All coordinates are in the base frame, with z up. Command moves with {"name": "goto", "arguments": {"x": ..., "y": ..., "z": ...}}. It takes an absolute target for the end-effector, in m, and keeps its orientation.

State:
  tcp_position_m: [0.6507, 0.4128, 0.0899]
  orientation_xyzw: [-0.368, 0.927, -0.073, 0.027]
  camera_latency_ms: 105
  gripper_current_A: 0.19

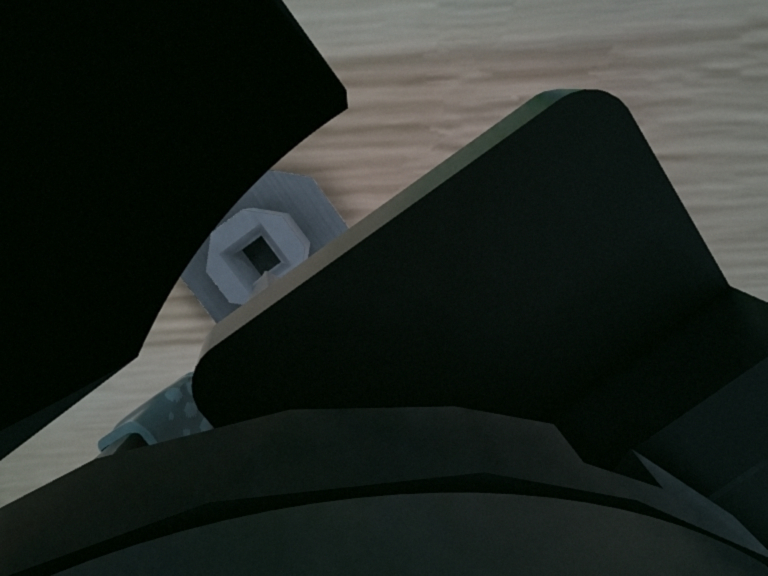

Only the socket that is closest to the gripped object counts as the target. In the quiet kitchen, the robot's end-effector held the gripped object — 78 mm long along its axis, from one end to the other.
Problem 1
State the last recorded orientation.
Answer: [-0.368, 0.927, -0.073, 0.027]
